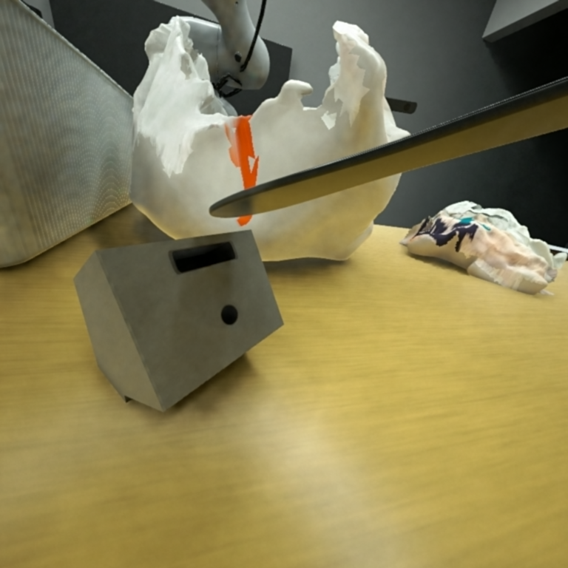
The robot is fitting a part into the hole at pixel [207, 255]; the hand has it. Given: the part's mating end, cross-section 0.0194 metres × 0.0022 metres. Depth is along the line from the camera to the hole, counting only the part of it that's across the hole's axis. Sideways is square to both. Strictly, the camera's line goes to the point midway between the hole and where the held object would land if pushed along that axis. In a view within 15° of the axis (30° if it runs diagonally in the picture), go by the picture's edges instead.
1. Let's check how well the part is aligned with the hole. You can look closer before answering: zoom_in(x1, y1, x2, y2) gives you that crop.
zoom_in(80, 0, 420, 340)
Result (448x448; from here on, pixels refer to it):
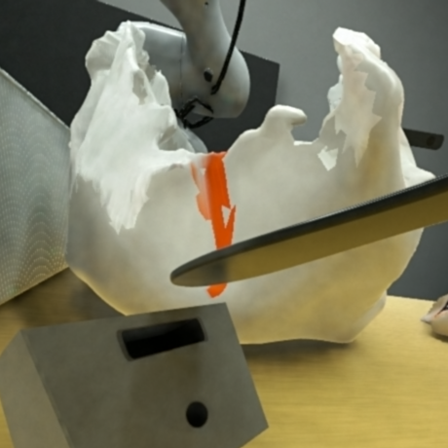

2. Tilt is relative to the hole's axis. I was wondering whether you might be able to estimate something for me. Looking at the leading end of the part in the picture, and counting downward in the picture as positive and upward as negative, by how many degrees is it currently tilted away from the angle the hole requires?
-10.1°

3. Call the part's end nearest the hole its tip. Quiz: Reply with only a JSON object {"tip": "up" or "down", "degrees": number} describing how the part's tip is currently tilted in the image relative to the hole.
{"tip": "up", "degrees": 10.1}

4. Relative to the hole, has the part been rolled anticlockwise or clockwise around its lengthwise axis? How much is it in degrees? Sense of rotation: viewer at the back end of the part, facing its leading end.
9.2° clockwise

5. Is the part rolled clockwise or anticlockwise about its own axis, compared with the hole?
Clockwise

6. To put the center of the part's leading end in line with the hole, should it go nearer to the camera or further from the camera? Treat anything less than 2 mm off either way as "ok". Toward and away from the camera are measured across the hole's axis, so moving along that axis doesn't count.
Nearer

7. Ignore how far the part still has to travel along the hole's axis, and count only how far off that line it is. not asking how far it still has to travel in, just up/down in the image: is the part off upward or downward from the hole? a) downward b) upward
b

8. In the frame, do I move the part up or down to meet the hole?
down
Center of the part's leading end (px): (180, 283)
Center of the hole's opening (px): (168, 336)
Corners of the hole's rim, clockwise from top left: (119, 331), (198, 317), (206, 340), (130, 360)
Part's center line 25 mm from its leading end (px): (244, 263)
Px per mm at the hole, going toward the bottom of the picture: 3.9
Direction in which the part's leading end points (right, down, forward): [-0.78, 0.00, 0.62]
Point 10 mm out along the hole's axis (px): (189, 325)

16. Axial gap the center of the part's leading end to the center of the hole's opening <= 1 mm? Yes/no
Yes
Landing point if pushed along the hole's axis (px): (179, 283)
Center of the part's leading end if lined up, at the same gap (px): (169, 335)
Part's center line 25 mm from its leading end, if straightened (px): (240, 242)
